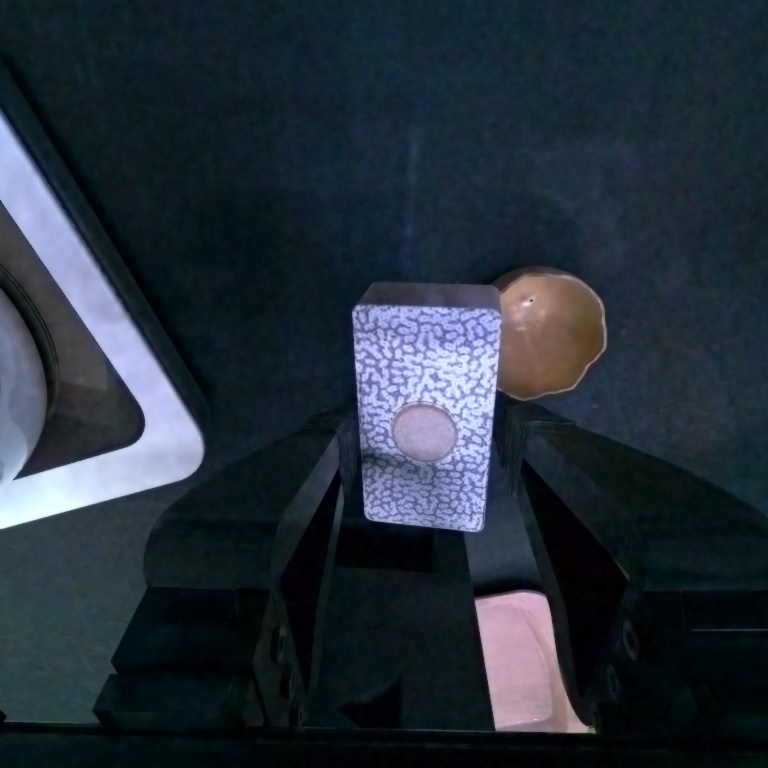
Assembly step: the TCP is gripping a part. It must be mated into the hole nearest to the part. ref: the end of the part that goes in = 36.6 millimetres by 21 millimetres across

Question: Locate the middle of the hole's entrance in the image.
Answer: (384, 543)

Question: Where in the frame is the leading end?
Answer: (426, 504)

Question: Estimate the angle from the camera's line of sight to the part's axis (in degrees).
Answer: 48.1°

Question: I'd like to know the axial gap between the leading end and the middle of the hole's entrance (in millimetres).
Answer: 20 mm

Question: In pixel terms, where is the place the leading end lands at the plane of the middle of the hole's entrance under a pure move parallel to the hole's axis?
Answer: (419, 547)

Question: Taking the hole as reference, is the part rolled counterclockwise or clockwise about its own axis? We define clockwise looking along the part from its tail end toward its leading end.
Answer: Clockwise

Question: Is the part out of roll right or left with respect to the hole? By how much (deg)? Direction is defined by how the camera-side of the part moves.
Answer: Left, 8.9°

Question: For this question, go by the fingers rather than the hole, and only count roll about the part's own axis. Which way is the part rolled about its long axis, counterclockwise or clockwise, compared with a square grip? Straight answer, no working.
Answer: Clockwise

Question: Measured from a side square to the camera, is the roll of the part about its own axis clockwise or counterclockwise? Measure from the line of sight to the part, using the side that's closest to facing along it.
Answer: Clockwise

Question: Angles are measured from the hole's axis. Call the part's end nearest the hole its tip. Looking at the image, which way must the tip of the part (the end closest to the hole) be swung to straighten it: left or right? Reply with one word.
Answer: left

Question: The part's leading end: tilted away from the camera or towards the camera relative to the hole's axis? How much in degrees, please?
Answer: Towards, 0.6°

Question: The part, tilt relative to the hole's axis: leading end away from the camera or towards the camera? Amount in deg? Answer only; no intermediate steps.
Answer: Towards, 0.6°
